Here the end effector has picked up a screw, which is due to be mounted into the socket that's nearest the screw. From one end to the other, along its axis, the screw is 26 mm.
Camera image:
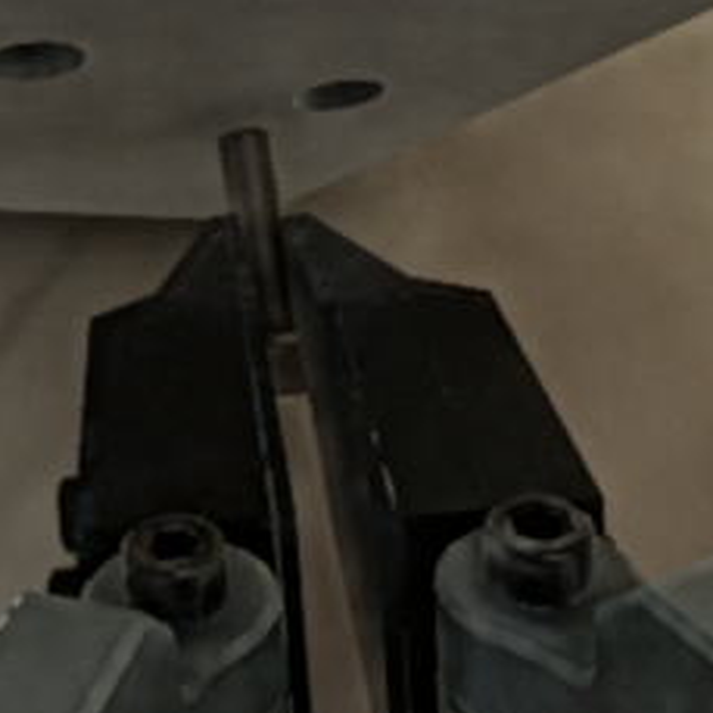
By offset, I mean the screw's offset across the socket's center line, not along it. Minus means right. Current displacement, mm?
10.0 mm
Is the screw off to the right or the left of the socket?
It's off to the left.
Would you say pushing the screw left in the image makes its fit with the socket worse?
Yes
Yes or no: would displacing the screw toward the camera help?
Yes
